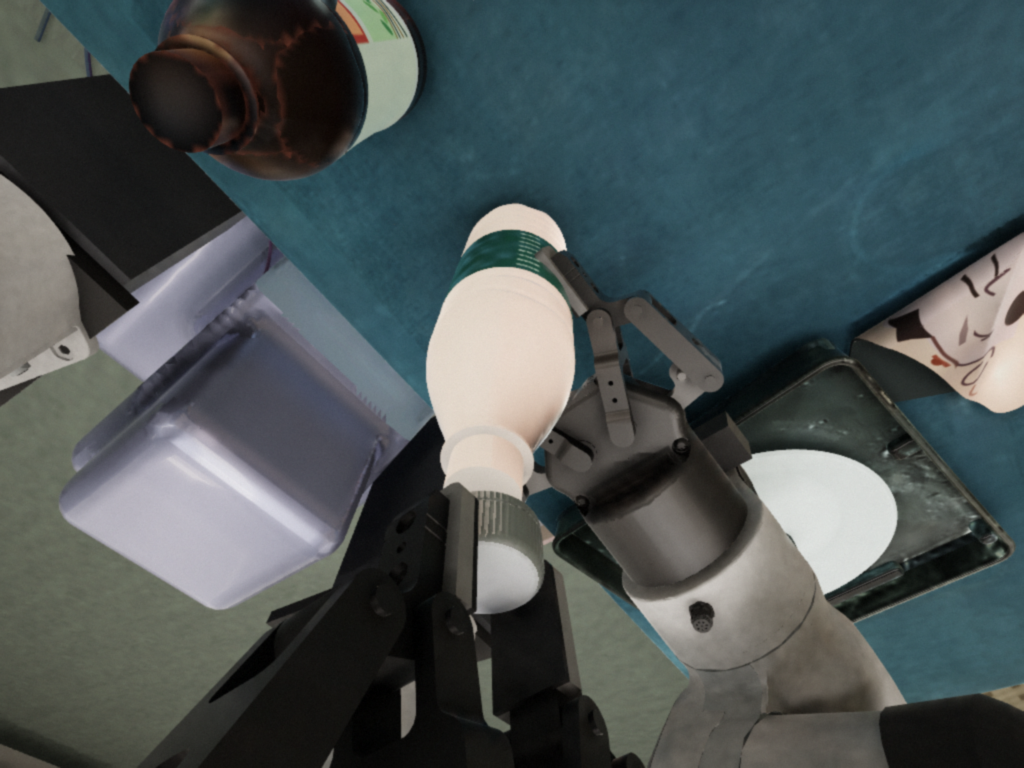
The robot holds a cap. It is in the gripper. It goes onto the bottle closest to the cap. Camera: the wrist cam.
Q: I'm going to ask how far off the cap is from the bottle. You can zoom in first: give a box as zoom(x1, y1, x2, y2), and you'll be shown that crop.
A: zoom(360, 380, 580, 600)
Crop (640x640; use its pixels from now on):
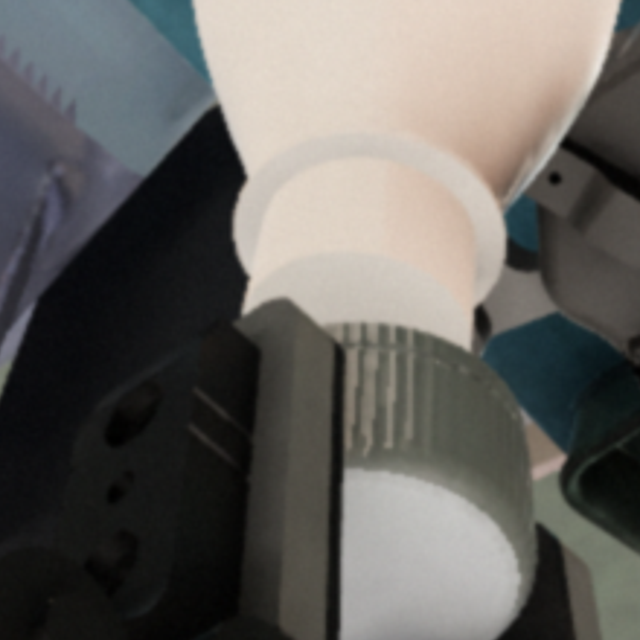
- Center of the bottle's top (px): [355, 338]
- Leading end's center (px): [365, 437]
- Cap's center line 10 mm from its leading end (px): [360, 517]
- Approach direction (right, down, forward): [0.06, -0.56, 0.83]
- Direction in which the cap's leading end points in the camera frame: [0.01, -0.54, 0.84]
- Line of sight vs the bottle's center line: 46.1 deg
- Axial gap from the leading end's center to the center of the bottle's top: 14.8 mm
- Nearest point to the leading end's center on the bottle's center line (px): [339, 445]
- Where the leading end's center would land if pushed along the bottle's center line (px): [379, 330]
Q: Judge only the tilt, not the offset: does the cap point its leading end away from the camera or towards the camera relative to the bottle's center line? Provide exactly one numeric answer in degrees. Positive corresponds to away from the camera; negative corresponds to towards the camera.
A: 1.5
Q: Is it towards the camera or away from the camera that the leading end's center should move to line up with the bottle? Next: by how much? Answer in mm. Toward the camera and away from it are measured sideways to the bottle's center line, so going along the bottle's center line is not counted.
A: 1.7 mm away
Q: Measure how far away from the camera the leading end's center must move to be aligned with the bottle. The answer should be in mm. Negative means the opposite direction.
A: 1.7
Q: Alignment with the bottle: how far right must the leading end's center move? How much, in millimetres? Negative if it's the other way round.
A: -2.4
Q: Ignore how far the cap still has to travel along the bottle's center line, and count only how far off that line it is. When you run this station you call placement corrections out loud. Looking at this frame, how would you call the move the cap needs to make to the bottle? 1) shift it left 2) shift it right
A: 1
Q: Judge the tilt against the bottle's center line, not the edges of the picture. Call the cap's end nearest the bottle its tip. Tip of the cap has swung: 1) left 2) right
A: 1
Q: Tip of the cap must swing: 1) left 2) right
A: 2
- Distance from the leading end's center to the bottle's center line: 3.0 mm
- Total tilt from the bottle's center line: 3.3 deg
